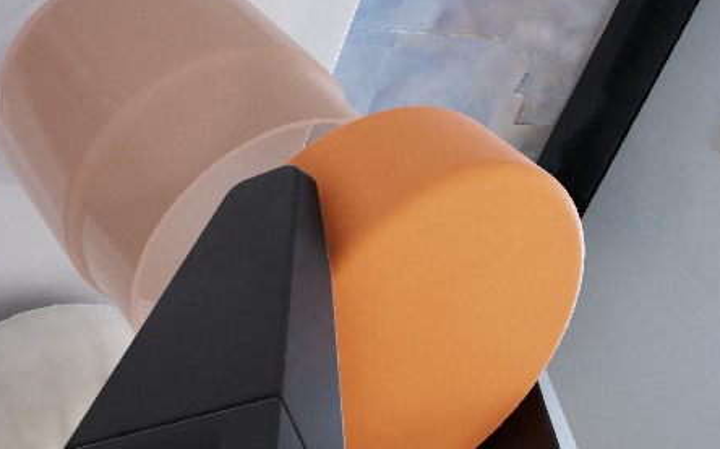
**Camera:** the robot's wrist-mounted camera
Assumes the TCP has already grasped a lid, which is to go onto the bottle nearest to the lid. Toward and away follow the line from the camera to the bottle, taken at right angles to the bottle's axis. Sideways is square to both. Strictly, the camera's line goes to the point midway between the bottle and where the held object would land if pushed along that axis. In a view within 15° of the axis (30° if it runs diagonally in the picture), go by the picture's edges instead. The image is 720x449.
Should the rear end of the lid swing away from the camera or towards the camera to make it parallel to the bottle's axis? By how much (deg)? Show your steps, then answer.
If it were straight, the lid would be seen about 57° from end-on
It's seen about 50° from end-on
Its rear end leans 57 - 50 = 7° towards the camera, so its leading end points away from the camera
Answer: 7° away
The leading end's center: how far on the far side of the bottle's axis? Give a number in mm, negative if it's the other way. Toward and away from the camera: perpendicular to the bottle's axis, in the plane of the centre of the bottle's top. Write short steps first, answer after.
Leading end at (369, 276), bottle at (279, 250)
Gap along the axis ≈ 15.1 mm
Pushed straight on, it lands at (314, 218)
Its miss has a component of 0.8 px towards the camera
Scale that way ≈ 3.94 px/mm
Offset = 0.8 / 3.94 = 0.2 mm
Answer: -0.2
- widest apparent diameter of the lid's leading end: 386 px
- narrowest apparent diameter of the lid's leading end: 247 px
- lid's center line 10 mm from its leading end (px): (408, 314)
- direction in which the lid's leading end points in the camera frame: [-0.60, -0.43, 0.67]
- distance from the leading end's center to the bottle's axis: 7.3 mm
